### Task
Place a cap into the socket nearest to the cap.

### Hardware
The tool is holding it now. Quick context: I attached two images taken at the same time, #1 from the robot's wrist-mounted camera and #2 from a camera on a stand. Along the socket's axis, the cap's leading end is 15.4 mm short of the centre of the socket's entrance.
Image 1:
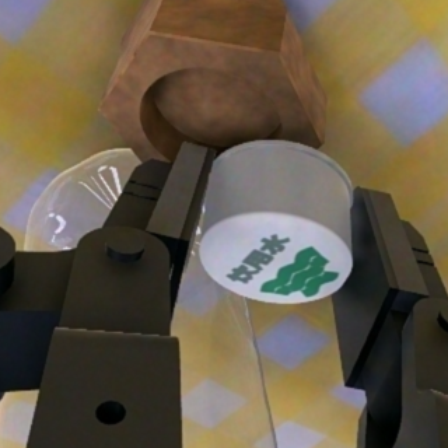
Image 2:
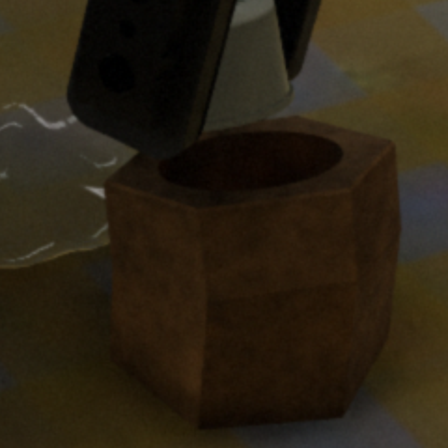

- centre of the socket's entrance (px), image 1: (211, 127)
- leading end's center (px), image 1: (278, 193)
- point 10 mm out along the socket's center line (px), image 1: (203, 158)
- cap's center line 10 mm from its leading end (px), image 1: (273, 230)
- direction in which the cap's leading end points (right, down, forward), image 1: [0.09, -0.77, 0.63]
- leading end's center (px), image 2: (201, 105)
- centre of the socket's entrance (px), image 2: (250, 160)
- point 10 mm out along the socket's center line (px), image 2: (245, 105)
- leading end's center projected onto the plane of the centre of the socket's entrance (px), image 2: (210, 192)
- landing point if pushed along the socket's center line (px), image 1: (285, 142)
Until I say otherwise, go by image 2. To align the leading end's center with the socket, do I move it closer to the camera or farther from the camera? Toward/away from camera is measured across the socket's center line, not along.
farther
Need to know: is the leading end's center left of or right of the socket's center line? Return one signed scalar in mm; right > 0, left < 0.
-7
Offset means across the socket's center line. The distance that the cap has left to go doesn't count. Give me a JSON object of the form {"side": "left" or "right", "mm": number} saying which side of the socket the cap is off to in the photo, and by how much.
{"side": "left", "mm": 7}
